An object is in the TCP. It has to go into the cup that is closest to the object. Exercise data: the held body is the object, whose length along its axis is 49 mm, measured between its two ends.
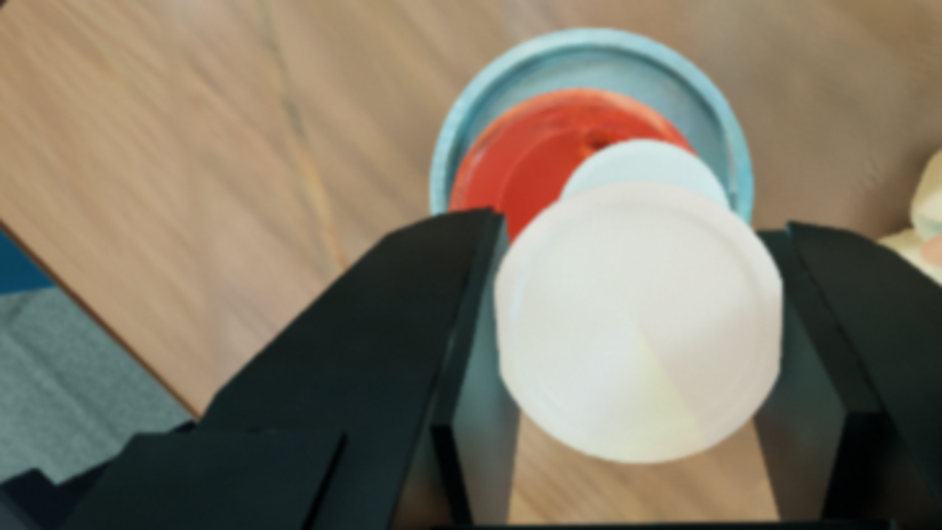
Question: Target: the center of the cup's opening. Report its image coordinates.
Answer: (579, 224)
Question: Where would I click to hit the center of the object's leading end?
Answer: (642, 227)
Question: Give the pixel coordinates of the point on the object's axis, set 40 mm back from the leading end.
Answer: (638, 301)
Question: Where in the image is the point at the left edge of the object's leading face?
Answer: (556, 227)
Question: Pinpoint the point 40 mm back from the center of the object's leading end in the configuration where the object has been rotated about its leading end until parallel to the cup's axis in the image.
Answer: (637, 243)
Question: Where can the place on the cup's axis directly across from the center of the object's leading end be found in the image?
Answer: (576, 225)
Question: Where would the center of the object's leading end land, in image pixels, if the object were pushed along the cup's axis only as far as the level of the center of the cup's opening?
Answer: (642, 226)
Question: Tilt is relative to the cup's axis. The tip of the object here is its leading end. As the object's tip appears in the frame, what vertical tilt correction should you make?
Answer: Tip tilted down
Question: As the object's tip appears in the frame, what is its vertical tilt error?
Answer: Tip tilted up
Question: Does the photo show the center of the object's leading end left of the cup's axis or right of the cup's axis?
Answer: Right
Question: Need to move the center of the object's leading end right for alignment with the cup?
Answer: No
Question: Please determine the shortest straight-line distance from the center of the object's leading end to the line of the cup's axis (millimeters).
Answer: 11.1 mm
